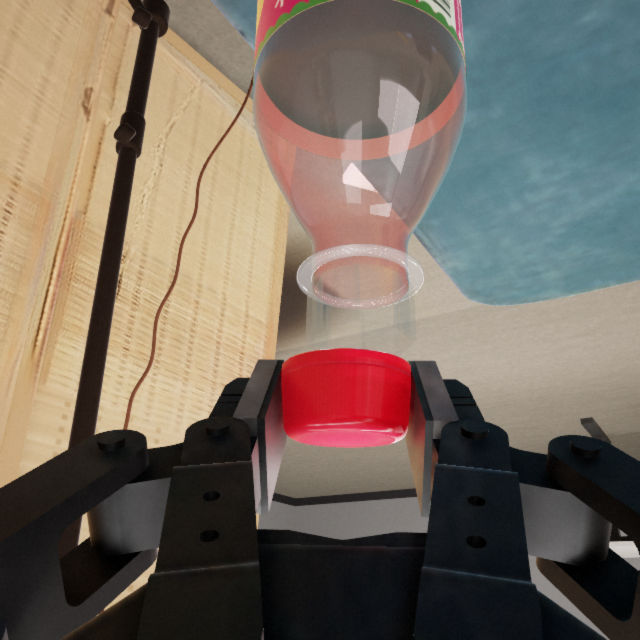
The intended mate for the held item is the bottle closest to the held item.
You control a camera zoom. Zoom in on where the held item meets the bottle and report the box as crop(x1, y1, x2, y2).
crop(220, 280, 460, 520)
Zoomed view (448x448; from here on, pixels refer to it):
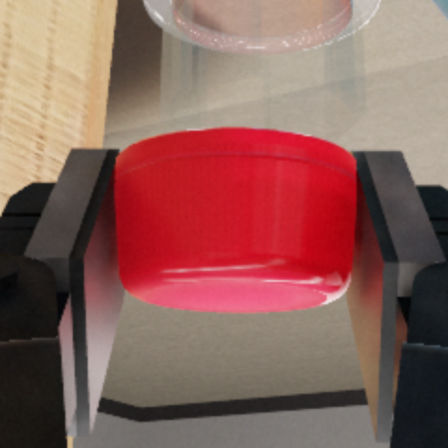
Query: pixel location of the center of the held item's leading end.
(235, 162)
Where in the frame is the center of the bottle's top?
(262, 116)
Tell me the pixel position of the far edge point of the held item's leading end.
(236, 192)
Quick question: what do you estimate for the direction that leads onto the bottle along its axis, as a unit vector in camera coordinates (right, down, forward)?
[0.02, -0.90, 0.43]
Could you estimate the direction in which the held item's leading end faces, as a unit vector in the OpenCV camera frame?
[0.02, -0.94, 0.35]
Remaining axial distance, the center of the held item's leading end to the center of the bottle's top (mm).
3.7 mm
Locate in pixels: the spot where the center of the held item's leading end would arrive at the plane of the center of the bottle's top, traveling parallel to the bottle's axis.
(235, 136)
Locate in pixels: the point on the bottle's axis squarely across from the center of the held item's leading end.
(262, 143)
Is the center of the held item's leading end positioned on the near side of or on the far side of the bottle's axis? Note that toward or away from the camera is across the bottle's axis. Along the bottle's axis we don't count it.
far side
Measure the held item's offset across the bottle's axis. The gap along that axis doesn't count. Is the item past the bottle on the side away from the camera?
Yes
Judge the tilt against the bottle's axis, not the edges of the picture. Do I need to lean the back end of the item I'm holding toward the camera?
Yes.
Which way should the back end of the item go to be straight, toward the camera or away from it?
Toward the camera, by 5°.
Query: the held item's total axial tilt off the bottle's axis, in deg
5
